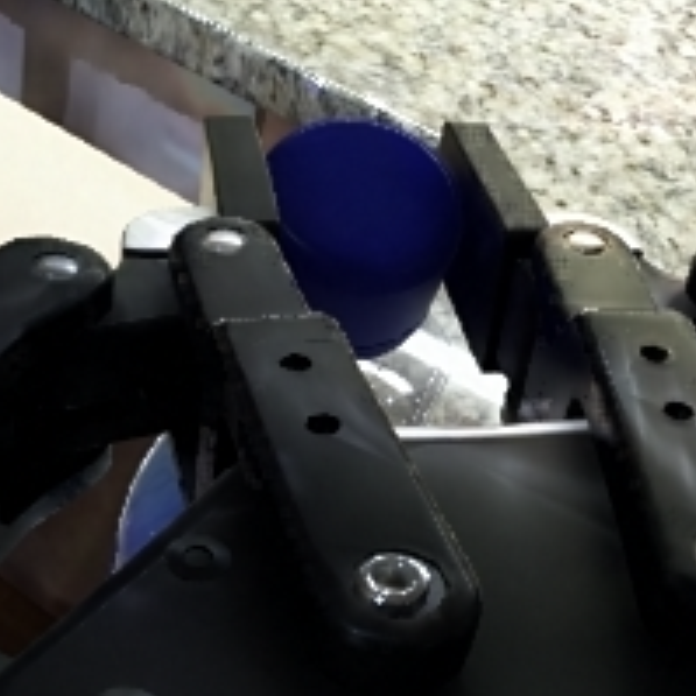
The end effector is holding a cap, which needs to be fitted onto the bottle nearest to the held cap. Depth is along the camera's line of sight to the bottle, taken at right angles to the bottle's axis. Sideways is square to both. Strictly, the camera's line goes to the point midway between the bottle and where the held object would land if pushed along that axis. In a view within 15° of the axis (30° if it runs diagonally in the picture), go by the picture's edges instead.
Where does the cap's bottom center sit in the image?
x=337, y=277

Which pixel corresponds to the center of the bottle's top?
x=378, y=344

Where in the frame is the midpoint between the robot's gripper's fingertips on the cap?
x=339, y=179

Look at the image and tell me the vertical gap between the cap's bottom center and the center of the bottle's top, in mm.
13.6 mm

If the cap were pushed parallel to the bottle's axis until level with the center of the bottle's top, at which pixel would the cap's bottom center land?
x=318, y=335

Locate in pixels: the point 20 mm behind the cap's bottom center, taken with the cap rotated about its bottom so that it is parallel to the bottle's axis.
x=368, y=179

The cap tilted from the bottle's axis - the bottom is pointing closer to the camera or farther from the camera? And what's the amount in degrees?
Farther, 12 degrees
